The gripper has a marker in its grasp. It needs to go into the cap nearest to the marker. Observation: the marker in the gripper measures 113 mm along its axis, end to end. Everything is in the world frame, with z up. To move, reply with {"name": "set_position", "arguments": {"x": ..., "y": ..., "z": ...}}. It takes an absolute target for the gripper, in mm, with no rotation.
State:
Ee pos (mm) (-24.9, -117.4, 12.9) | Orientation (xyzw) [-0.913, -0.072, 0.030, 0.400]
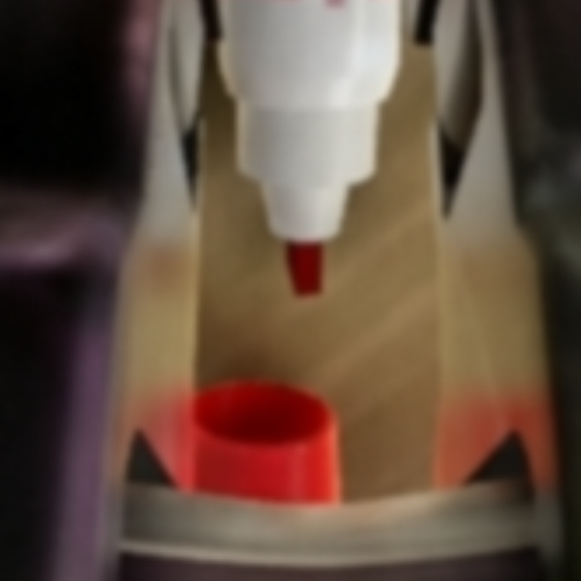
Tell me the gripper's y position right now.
-117.4 mm
